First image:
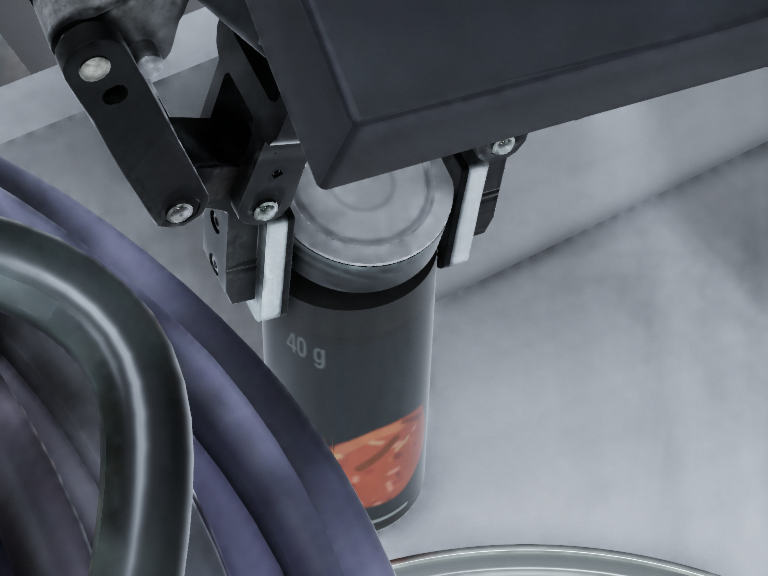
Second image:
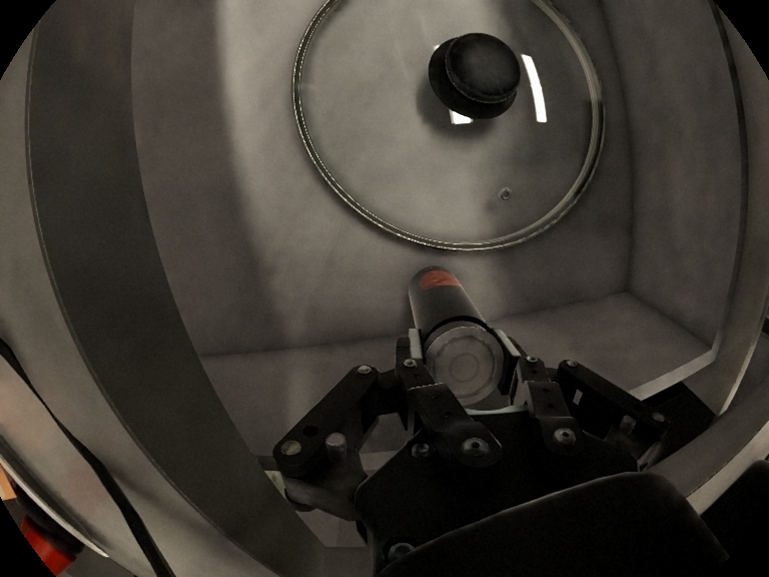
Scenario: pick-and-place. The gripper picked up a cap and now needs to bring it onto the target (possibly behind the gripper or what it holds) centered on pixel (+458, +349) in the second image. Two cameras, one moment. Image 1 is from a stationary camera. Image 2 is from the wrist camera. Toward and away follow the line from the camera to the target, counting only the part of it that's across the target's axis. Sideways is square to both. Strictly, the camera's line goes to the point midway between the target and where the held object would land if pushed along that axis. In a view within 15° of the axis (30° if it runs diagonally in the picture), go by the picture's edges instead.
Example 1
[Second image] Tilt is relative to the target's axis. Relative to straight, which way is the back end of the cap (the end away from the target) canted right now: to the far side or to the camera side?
Camera side
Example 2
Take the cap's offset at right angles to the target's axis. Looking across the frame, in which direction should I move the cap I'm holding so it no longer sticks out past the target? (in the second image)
To the right.
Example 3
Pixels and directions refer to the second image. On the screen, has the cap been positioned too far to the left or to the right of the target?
It has been positioned too far to the left.
